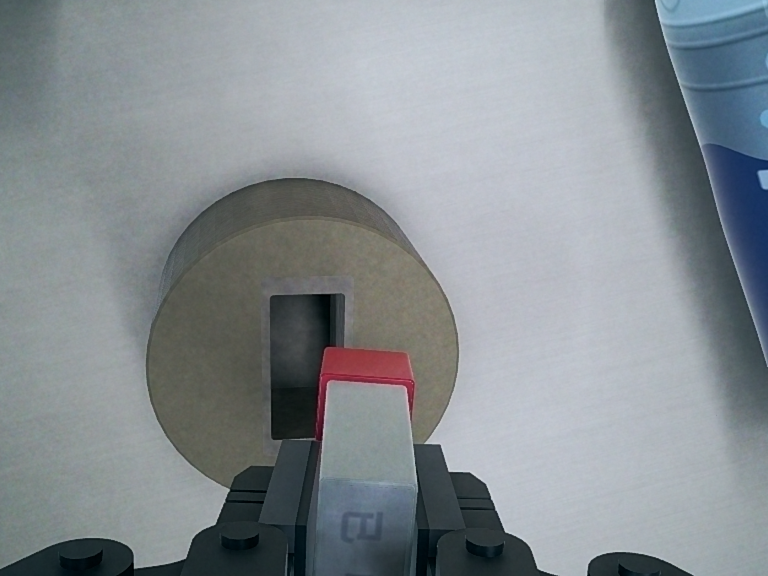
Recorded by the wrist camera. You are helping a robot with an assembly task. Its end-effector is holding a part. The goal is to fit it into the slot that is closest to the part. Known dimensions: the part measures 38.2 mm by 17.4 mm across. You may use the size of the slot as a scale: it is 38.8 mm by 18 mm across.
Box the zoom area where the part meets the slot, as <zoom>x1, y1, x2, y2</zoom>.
<zoom>130, 146, 560, 576</zoom>
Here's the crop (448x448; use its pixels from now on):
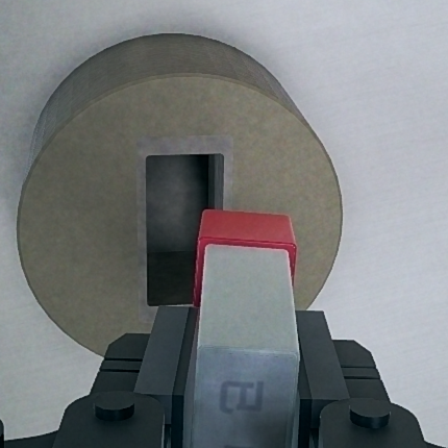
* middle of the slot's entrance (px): (184, 231)
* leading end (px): (239, 304)
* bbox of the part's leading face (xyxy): [189, 208, 290, 396]
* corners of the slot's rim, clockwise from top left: (145, 155), (224, 153), (221, 302), (147, 306)
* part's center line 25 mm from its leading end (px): (239, 351)
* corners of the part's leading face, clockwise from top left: (202, 208), (290, 215), (274, 396), (189, 390)
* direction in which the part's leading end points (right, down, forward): [-0.03, -0.16, 0.99]
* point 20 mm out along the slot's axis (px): (193, 270)
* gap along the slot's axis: 35.5 mm
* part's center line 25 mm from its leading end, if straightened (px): (259, 373)
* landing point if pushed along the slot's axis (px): (217, 230)

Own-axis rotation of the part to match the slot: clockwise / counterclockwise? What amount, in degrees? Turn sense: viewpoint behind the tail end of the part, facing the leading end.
4° counterclockwise

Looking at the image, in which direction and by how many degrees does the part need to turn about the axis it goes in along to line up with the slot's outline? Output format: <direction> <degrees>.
counterclockwise 4

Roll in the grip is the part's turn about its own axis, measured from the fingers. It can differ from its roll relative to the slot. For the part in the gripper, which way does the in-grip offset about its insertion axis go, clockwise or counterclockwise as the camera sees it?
clockwise

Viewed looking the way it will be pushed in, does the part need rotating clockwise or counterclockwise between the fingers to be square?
counterclockwise

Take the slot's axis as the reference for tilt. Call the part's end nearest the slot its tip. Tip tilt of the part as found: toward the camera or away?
As found, the tip is tilted 12° away from the camera.

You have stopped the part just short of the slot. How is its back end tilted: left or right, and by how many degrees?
Left, 6°

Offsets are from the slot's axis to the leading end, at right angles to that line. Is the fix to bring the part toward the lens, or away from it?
Toward the lens, 1.9 mm.

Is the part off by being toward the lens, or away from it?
Away from the lens, 1.9 mm.
